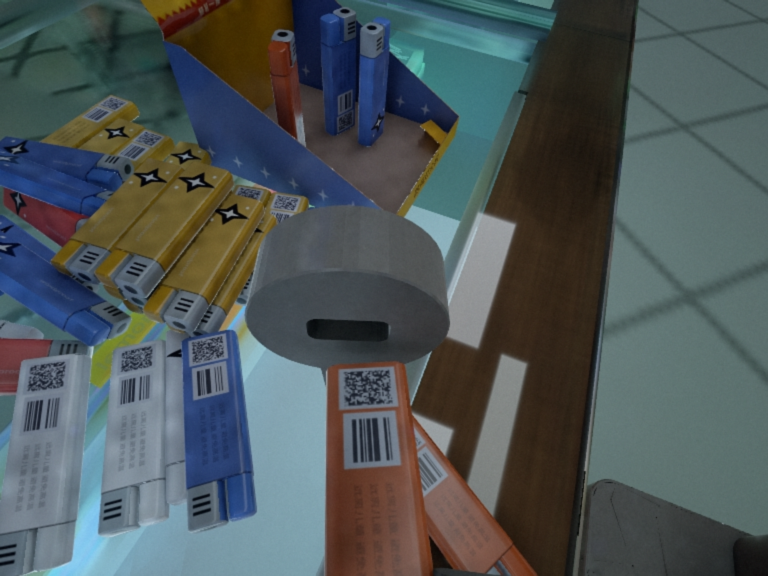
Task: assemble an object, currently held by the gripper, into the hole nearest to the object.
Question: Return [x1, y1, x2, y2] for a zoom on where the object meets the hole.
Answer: [190, 236, 530, 576]
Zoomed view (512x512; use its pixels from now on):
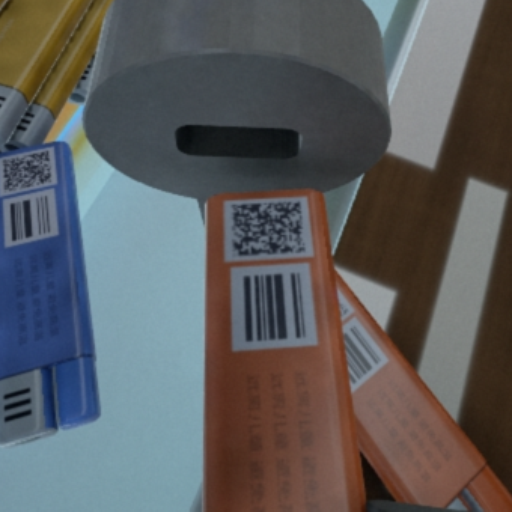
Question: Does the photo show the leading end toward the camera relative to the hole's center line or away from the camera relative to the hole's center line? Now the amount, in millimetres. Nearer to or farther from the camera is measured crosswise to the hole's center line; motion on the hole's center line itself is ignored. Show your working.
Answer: Leading end at (265, 205), hole at (238, 142)
Gap along the axis ≈ 10.2 mm
Pushed straight in, it lands at (266, 162)
Its miss has a component of 18.6 px away from the camera
Scale that way ≈ 2.19 px/mm
Offset = 18.6 / 2.19 = 8.5 mm
So: Away, 8.5 mm
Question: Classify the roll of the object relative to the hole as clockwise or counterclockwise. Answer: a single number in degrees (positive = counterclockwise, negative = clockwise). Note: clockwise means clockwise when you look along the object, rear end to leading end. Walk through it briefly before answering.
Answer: Across its leading end, its midline runs from (206, 208) to (323, 202)
Matched to the hole, that would run from (206, 207) to (323, 203)
So it's rolled about 2° counterclockwise
So: 2
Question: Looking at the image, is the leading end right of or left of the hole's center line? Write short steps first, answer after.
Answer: Leading end at (265, 205), hole at (238, 142)
Gap along the axis ≈ 10.2 mm
Pushed straight in, it lands at (266, 162)
Its miss has a component of 28.4 px right
Scale that way ≈ 4.63 px/mm
Offset = 28.4 / 4.63 = 6.1 mm
So: Right
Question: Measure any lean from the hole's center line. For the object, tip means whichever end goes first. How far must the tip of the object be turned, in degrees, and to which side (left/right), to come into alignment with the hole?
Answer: 4 degrees, right
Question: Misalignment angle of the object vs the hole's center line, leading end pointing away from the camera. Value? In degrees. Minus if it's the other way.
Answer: 8
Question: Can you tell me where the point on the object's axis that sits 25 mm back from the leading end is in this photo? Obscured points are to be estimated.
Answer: (272, 321)
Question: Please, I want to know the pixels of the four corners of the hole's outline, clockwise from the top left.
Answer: (173, 124), (303, 129), (298, 159), (177, 155)
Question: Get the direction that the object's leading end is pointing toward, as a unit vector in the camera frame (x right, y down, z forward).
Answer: [-0.08, -0.73, 0.68]
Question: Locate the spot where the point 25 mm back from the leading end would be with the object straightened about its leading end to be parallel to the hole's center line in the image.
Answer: (261, 328)
